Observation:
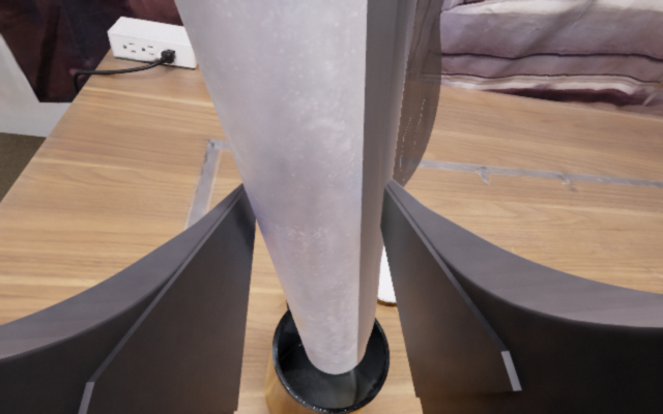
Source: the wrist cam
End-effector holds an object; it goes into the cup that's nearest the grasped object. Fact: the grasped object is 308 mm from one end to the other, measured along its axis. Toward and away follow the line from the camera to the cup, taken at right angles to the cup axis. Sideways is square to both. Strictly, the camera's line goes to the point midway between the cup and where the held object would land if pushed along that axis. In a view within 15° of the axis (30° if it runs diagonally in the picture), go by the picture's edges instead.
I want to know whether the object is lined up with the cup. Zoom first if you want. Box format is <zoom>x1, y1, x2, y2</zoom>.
<zoom>220, 154, 480, 414</zoom>
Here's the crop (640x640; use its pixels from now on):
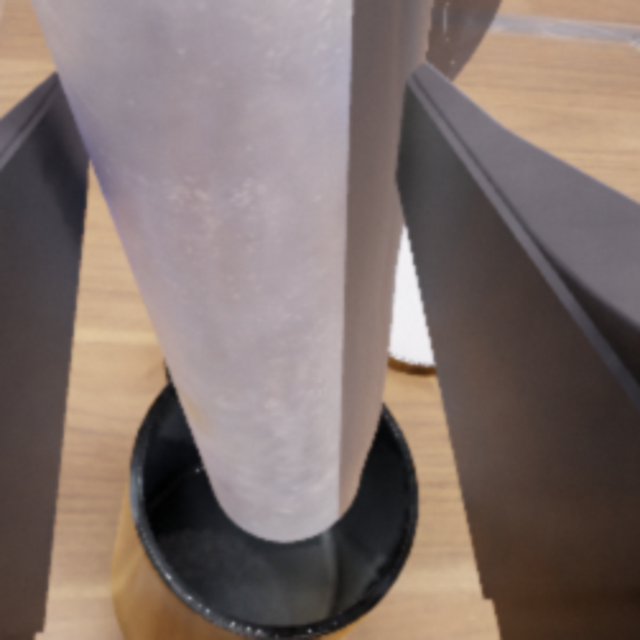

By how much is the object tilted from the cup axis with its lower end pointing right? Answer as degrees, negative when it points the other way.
9.5

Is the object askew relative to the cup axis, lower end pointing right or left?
Right

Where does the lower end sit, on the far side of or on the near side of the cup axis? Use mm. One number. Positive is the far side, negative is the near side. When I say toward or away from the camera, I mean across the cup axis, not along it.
0

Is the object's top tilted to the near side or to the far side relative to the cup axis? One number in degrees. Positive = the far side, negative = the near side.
-10.6

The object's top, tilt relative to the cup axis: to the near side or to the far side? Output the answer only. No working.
Near side
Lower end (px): (285, 461)
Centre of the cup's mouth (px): (278, 474)
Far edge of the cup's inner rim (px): (332, 367)
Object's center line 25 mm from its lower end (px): (282, 435)
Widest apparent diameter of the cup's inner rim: 282 px
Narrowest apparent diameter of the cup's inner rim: 261 px
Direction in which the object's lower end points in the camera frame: [0.04, 0.59, 0.80]
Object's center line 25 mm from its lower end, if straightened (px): (302, 427)
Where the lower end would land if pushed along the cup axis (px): (278, 475)
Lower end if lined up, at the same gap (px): (284, 461)
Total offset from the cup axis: 0 mm
